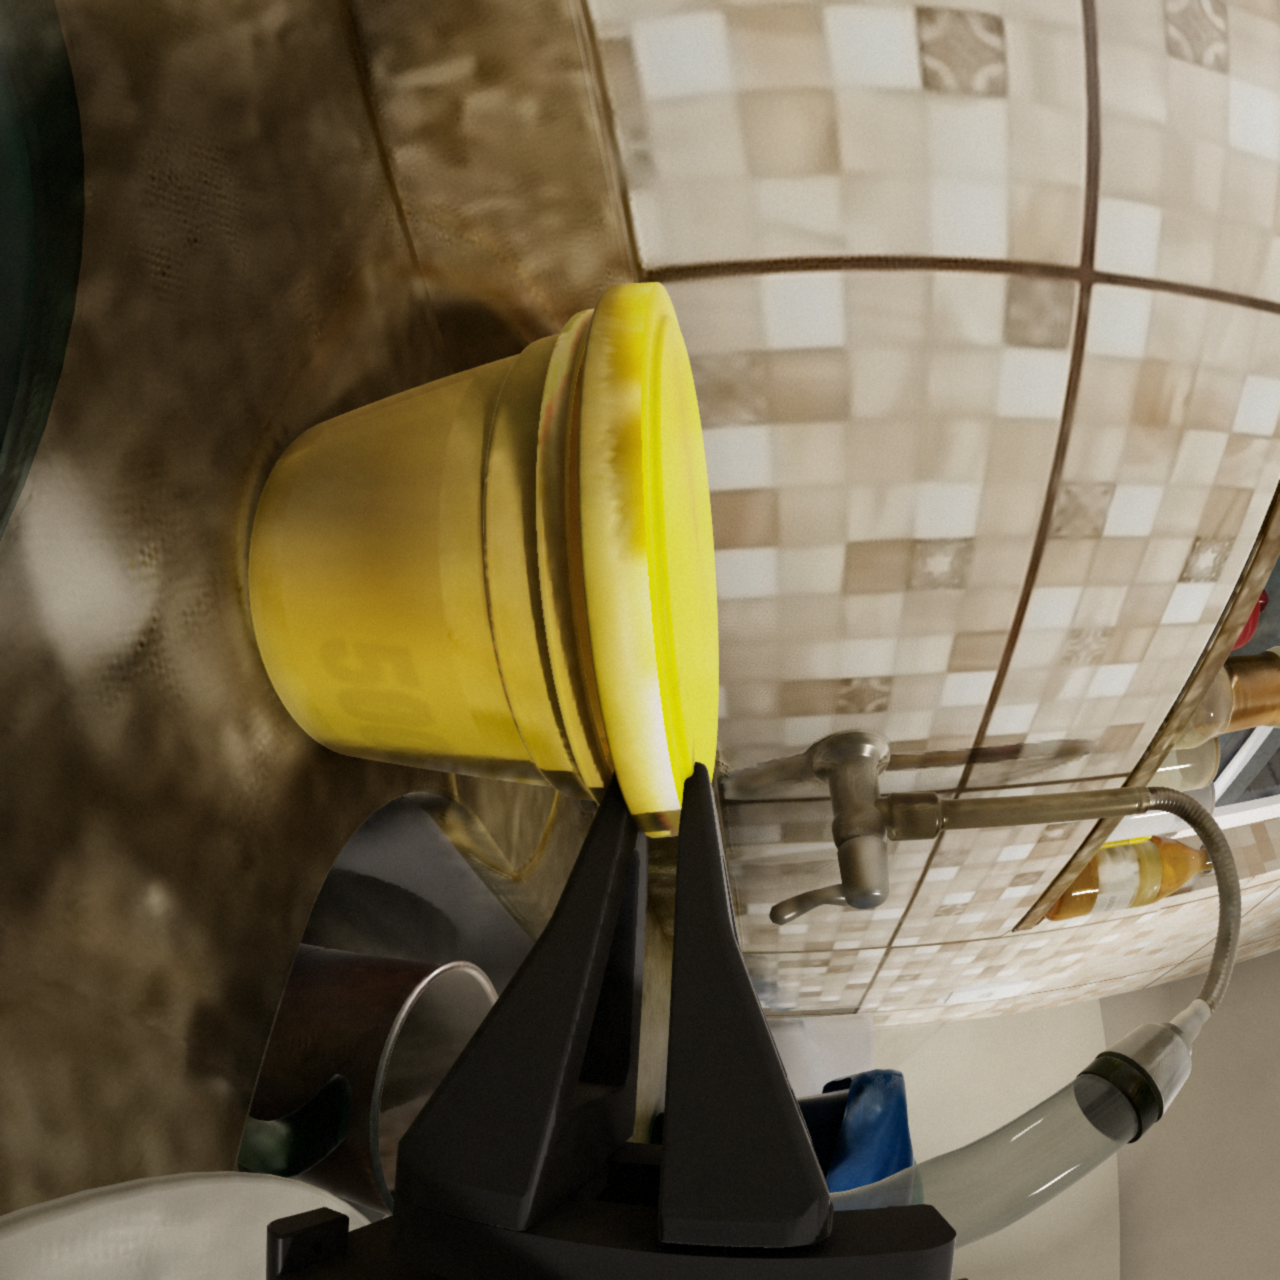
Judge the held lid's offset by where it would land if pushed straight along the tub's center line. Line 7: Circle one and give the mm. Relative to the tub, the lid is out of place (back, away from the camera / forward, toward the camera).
Forward, toward the camera, 5.4 mm

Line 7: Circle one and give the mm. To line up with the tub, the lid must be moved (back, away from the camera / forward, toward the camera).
Back, away from the camera, 5.4 mm
